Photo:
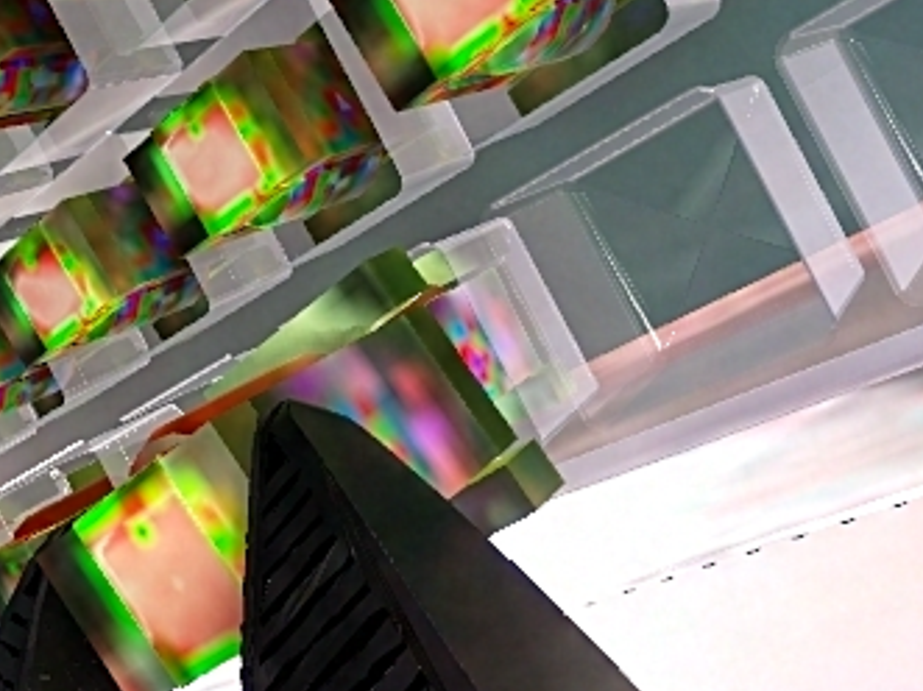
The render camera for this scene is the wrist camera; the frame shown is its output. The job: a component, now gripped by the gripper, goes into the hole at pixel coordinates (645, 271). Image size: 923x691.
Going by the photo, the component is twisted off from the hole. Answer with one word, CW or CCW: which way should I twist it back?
CW
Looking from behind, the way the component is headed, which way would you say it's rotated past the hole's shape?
Counterclockwise.
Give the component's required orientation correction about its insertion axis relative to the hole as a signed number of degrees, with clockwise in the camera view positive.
7.5°
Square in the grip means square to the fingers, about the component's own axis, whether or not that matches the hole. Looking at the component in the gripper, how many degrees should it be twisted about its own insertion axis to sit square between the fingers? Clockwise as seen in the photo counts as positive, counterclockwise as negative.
5.8°
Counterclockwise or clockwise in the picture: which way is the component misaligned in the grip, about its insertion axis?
counterclockwise
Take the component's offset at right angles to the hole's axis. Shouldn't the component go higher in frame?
Yes
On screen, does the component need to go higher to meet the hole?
Yes
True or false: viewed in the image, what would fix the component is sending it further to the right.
True
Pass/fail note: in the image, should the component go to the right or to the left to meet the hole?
To the right
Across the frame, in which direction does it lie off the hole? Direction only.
left
